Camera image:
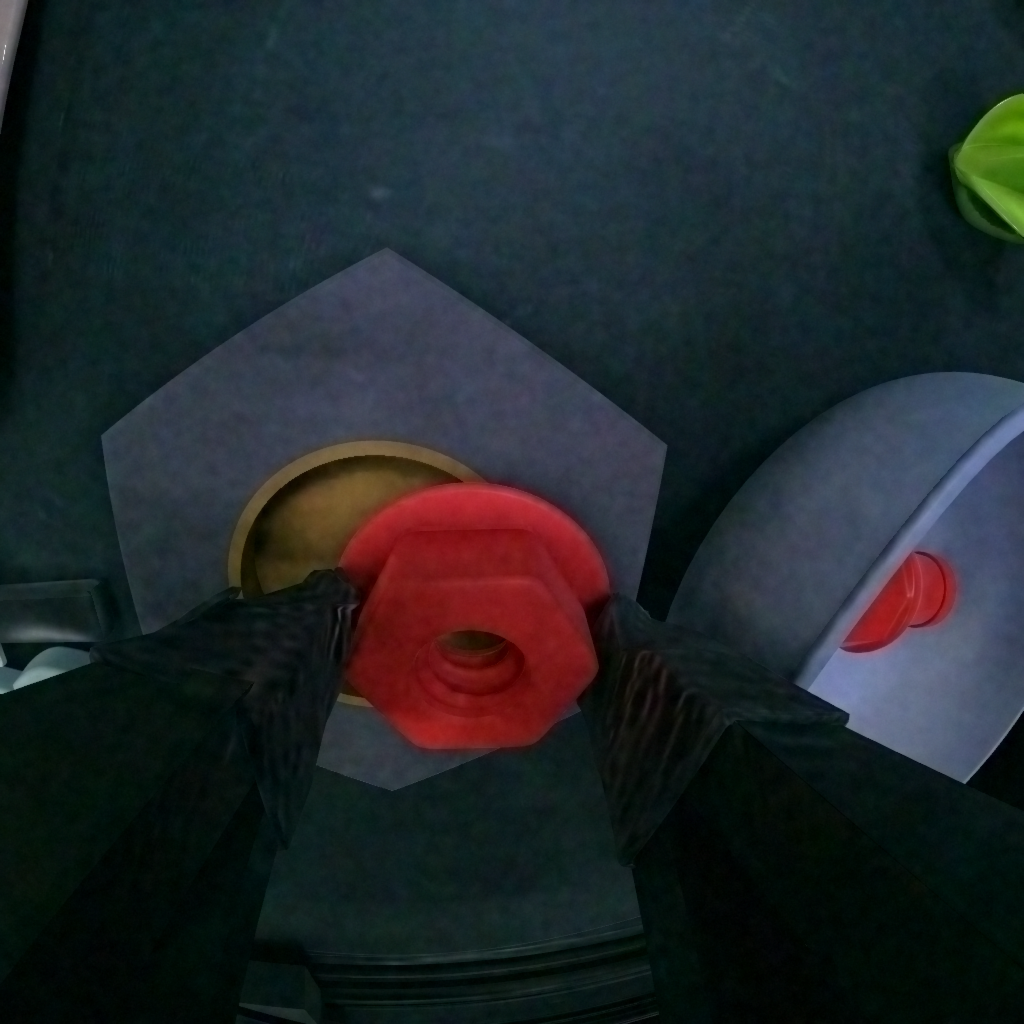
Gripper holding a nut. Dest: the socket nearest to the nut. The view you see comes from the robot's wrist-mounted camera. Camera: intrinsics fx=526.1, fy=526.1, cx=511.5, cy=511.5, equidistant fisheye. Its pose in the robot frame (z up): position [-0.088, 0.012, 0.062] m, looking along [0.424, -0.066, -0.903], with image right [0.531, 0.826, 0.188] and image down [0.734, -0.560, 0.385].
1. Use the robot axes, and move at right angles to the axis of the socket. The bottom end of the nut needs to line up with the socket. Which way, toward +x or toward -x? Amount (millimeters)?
6.4 mm -x
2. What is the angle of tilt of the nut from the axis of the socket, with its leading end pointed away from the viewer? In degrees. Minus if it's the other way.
-2
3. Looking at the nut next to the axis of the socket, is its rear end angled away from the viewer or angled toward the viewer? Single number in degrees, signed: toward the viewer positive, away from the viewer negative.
-2
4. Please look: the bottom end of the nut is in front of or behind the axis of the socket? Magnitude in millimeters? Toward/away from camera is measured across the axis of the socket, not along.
0.2 mm in front
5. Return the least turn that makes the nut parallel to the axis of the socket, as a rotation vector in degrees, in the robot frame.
[-7, 3, 0]
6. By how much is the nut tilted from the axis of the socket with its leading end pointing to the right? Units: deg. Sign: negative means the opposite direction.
8
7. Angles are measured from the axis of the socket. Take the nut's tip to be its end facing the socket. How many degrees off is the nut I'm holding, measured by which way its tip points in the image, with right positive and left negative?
8°
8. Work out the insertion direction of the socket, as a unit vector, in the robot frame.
[0.00, 0.00, -1.00]
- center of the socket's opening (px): (379, 593)
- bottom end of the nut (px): (471, 608)
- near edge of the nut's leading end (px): (468, 479)
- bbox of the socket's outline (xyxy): [240, 455, 519, 699]
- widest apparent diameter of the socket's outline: 280 px
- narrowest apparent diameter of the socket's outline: 242 px
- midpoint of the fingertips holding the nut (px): (474, 607)
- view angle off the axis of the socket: 32°
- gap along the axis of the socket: 5.5 mm
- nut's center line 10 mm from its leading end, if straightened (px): (483, 658)
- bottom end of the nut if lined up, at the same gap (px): (377, 616)
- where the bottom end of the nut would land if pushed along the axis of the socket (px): (466, 586)
